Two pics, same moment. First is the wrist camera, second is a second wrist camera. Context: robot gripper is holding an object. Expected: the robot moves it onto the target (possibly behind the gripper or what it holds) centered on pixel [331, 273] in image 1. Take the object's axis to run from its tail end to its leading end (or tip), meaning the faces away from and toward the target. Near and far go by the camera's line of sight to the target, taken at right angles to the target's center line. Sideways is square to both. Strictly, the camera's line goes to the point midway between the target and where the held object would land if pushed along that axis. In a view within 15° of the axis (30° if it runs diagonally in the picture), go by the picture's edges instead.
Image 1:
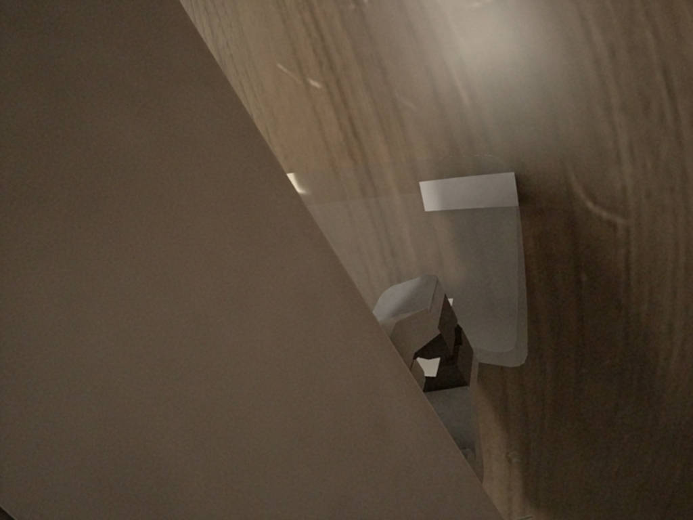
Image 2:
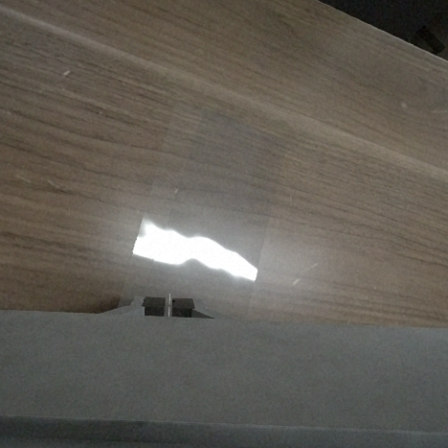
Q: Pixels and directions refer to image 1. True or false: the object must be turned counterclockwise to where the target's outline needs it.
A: True
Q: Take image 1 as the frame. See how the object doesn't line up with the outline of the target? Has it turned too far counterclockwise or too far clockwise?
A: clockwise
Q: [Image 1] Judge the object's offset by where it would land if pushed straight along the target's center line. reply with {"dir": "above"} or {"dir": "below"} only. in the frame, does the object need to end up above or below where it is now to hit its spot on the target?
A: {"dir": "below"}
